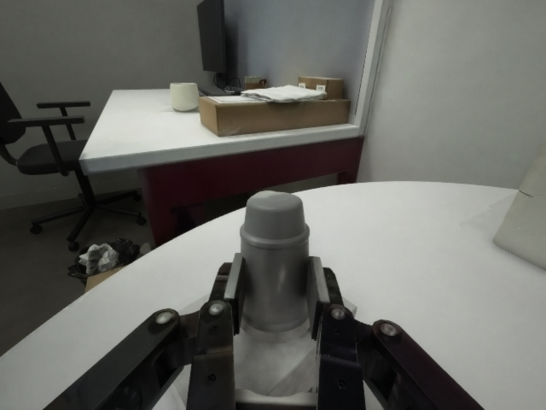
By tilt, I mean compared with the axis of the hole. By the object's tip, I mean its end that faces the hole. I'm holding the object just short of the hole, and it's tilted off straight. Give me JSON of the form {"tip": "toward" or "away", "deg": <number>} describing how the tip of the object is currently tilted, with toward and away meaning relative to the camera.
{"tip": "toward", "deg": 9}
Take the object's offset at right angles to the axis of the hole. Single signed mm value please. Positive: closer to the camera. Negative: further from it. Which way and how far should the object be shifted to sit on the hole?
-4
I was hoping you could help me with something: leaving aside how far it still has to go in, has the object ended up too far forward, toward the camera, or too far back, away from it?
forward
